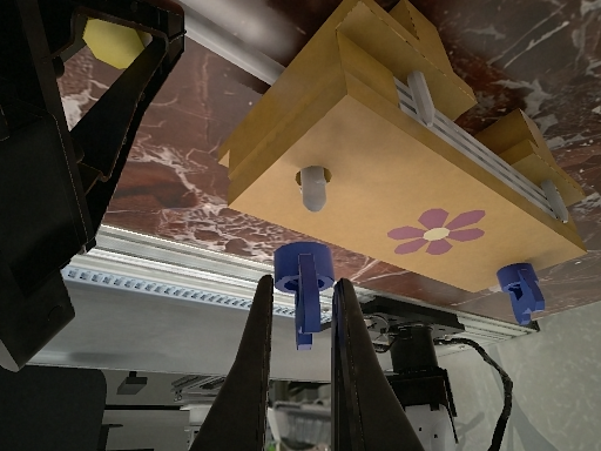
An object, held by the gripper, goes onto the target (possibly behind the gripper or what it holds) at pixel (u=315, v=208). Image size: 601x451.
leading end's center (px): [302, 252]
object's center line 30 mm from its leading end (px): [307, 336]
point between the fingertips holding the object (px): [303, 284]
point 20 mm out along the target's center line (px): [319, 256]
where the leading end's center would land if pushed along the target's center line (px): [300, 215]
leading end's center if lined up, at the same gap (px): [318, 246]
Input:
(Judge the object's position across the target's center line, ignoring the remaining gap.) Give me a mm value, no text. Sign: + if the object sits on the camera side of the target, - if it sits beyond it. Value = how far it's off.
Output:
-4.0
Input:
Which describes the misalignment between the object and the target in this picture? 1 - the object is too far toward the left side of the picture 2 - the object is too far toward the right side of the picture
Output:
1
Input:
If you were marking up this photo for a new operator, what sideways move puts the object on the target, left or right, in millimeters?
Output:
Right, 6.0 mm
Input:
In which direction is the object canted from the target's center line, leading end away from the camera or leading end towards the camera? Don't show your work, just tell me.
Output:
towards
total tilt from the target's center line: 3°
